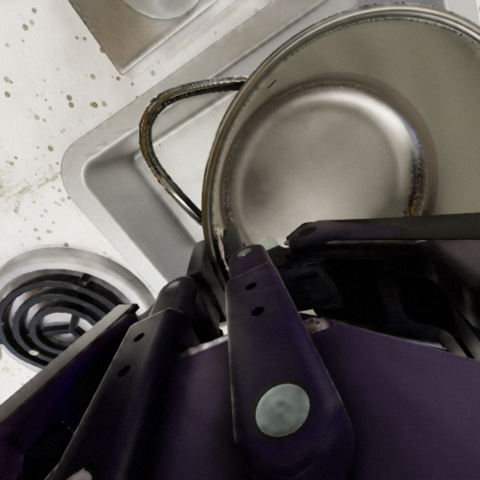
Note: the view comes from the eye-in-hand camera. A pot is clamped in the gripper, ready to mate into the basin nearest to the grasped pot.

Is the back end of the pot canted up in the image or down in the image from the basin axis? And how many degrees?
up, 13 degrees
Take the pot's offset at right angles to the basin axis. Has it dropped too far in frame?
No
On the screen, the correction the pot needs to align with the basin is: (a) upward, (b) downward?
(b) downward
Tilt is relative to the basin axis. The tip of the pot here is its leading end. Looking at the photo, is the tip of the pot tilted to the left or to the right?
To the left.
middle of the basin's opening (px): x=289, y=189
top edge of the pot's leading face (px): x=325, y=94
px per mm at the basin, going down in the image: 1.5
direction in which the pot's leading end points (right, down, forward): [-0.08, -0.24, 0.97]
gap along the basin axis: 26 mm
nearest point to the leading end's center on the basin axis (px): x=297, y=202
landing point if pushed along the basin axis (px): x=309, y=181
